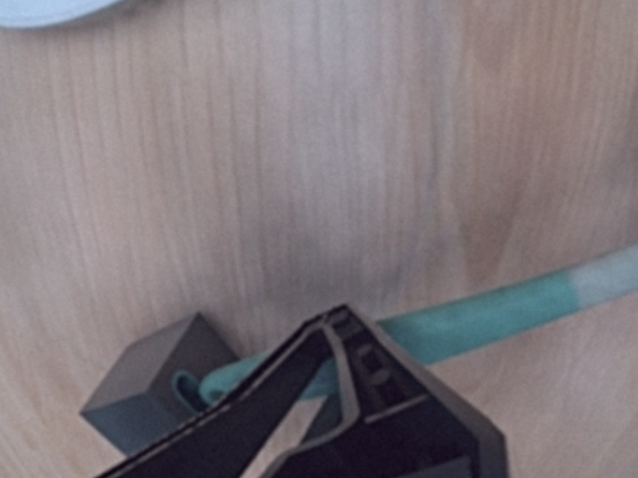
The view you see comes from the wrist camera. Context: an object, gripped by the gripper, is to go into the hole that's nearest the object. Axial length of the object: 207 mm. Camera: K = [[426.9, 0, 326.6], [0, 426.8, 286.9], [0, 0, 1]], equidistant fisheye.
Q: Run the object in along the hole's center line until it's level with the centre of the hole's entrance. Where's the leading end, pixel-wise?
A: (202, 397)
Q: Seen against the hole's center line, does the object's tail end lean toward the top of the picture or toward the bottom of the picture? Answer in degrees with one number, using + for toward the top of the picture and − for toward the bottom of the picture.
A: -1.5
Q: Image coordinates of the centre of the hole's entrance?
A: (196, 398)
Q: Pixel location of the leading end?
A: (206, 396)
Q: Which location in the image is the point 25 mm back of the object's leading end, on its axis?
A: (267, 380)
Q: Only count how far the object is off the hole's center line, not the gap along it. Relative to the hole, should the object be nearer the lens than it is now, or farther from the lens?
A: Nearer
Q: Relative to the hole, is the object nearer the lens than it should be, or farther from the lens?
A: Farther
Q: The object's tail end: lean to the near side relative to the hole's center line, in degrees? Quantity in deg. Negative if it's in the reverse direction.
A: 1.0
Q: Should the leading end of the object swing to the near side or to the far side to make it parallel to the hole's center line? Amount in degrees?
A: 1.0 degrees to the near side
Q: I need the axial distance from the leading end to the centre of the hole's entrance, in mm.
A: 2.0
